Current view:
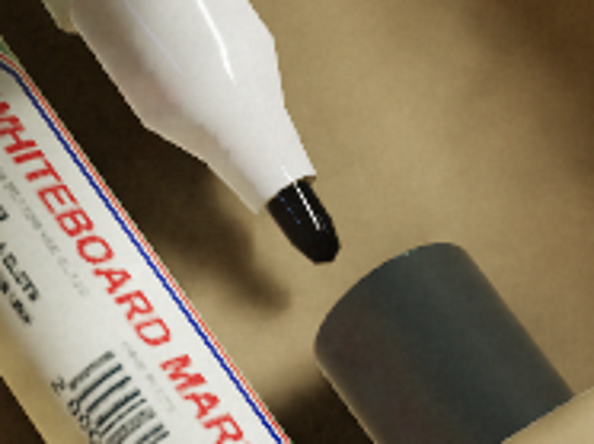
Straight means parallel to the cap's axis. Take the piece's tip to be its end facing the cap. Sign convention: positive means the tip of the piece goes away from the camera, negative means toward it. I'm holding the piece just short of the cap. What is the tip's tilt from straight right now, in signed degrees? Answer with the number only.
15
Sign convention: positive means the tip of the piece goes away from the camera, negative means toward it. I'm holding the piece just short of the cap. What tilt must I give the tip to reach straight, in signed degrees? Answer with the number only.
-15
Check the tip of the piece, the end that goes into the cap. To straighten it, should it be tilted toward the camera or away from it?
Toward the camera
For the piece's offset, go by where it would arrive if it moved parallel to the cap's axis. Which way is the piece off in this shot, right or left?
It's off to the left.
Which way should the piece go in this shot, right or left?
It should go right.
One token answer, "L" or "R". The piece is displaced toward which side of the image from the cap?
L
